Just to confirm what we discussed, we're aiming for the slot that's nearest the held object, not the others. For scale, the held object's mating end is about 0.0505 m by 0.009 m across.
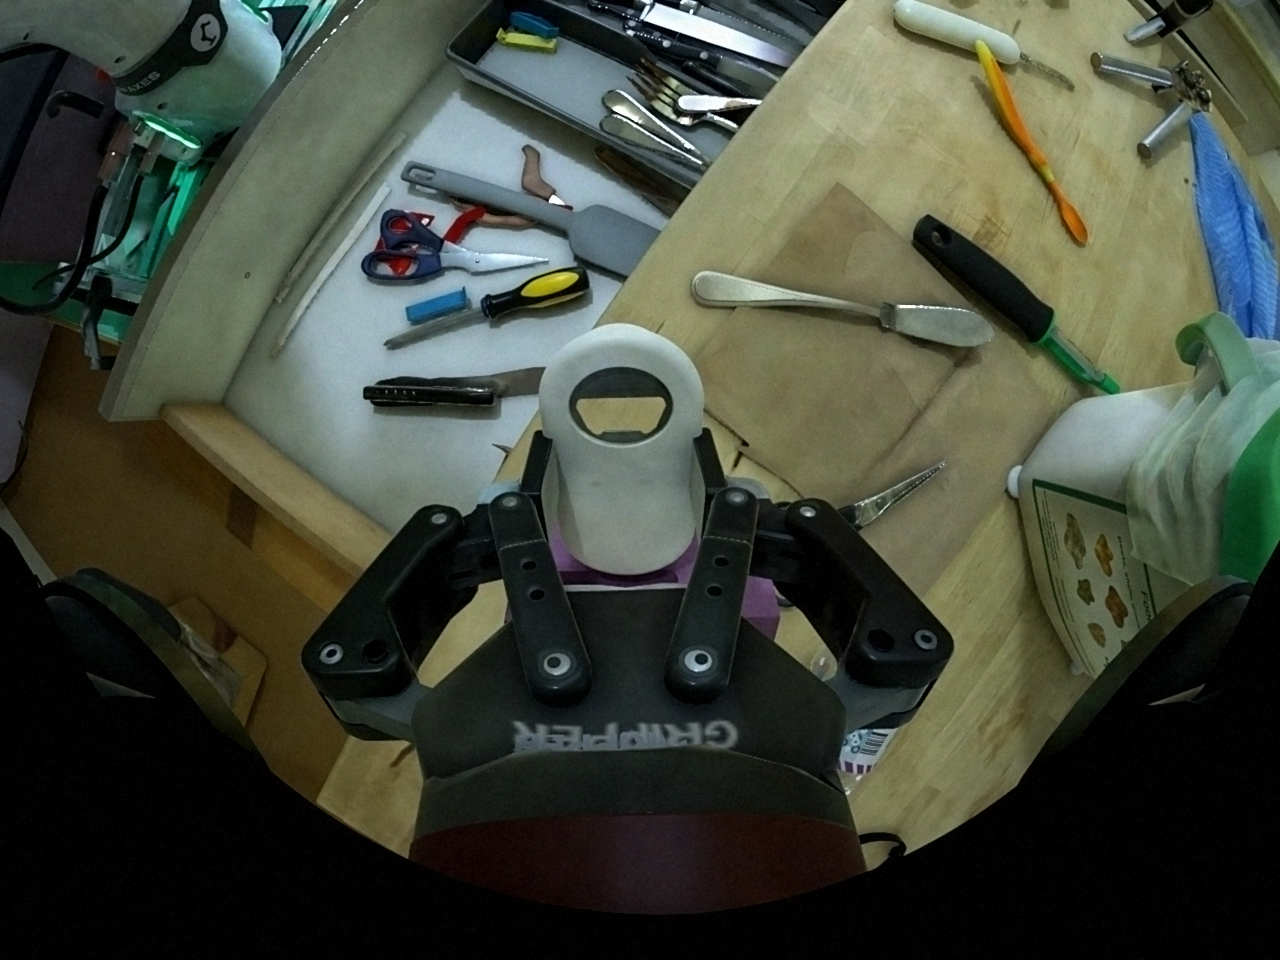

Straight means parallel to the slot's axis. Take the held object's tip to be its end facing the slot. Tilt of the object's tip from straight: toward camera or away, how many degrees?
Away, 3°

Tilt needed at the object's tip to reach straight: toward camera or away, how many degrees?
Toward, 3°

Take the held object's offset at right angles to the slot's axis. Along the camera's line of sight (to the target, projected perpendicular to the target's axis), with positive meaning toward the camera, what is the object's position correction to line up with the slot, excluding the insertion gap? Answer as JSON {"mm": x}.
{"mm": 4.8}

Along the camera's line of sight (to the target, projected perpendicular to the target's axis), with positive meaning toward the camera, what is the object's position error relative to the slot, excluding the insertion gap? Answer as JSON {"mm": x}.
{"mm": -4.8}

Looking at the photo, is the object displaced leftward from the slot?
No

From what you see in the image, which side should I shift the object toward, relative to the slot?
The left

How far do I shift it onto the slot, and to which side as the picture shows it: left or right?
7.2 mm to the left
